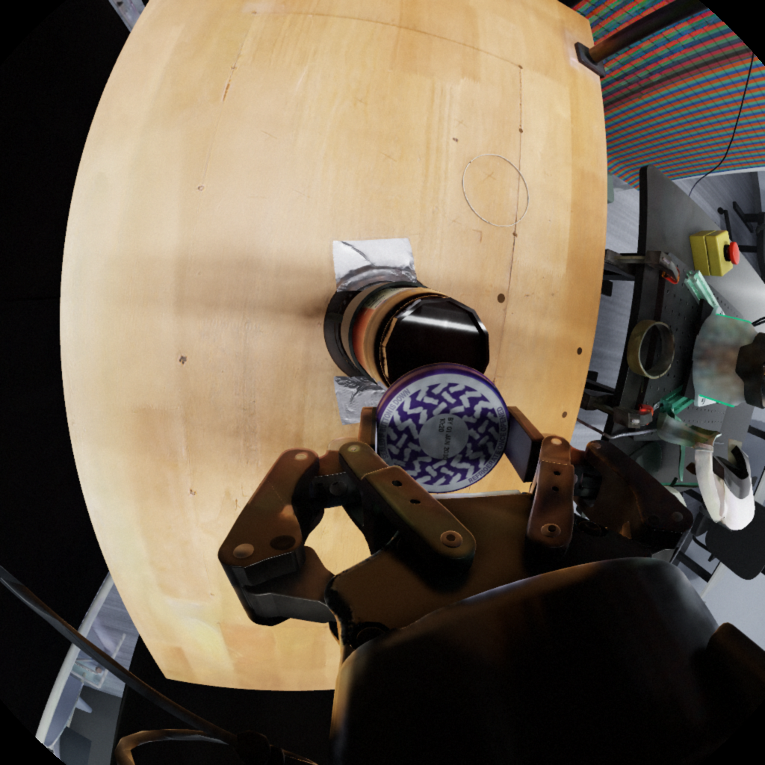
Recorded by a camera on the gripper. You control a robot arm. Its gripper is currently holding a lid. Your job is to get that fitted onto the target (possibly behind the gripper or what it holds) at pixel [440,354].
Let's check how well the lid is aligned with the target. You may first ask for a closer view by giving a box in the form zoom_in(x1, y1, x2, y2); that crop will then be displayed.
zoom_in(260, 170, 600, 510)
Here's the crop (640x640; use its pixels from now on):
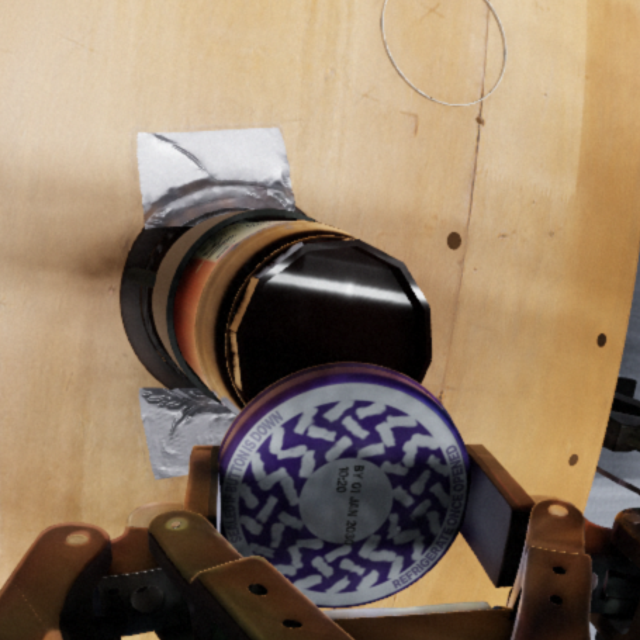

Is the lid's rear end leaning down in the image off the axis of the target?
yes

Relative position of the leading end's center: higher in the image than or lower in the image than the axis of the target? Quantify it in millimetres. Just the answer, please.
33 mm lower

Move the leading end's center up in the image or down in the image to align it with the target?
up

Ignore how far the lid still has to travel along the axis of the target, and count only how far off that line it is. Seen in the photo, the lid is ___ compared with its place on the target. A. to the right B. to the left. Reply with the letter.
B

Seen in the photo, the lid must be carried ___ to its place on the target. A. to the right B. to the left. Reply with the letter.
A

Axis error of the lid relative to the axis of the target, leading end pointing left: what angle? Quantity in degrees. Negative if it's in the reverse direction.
-13
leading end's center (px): (341, 486)
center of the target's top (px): (340, 346)
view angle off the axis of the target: 25 degrees
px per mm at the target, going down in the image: 3.5
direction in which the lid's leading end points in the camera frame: [0.01, -0.31, 0.95]
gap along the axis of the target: 21 mm
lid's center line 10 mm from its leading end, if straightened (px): (356, 501)
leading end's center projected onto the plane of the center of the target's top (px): (314, 460)
